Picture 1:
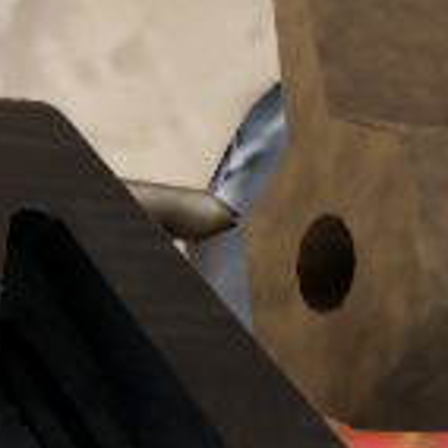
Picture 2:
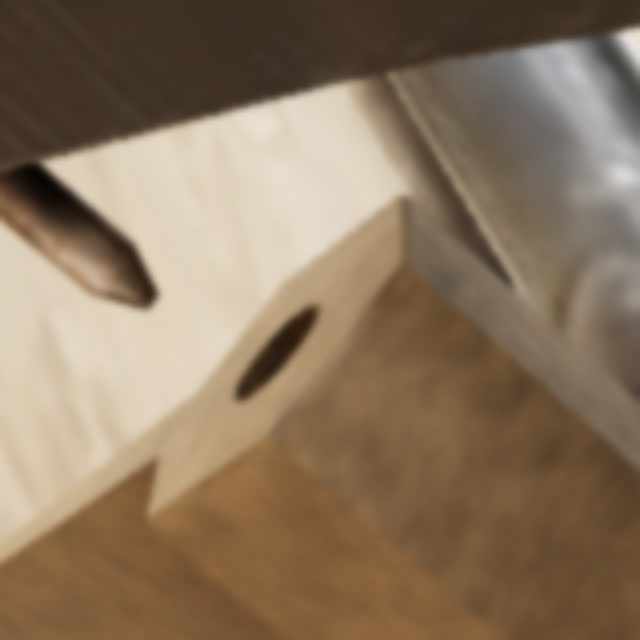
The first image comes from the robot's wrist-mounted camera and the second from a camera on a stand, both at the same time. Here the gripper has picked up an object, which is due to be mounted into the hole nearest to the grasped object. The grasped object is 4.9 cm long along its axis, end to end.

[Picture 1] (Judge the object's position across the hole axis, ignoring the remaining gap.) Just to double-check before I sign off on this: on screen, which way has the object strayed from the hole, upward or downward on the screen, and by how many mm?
Upward, 2.7 mm

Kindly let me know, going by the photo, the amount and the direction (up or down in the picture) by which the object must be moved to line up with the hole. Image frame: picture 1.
Down, 2.7 mm

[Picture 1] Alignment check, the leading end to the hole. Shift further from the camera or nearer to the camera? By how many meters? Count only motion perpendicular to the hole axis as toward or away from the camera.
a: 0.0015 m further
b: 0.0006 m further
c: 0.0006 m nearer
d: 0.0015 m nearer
d

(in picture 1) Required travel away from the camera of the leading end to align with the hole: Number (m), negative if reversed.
-0.0015
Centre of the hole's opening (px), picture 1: (325,264)
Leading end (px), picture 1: (235,219)
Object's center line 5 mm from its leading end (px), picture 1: (175,212)
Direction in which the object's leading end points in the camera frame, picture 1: [0.91, 0.12, 0.40]
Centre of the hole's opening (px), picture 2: (276,353)
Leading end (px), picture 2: (153,302)
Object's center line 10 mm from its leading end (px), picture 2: (19,192)
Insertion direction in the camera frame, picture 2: [0.73, 0.64, 0.25]
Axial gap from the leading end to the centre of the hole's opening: 0.0070 m
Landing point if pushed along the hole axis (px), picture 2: (243,380)
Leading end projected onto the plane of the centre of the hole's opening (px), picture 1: (316,226)

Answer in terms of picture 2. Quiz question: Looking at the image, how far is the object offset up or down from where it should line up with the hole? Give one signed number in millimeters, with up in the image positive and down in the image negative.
-2.4 mm

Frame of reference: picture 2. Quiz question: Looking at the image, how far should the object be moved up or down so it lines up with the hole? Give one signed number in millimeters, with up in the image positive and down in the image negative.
+2.4 mm
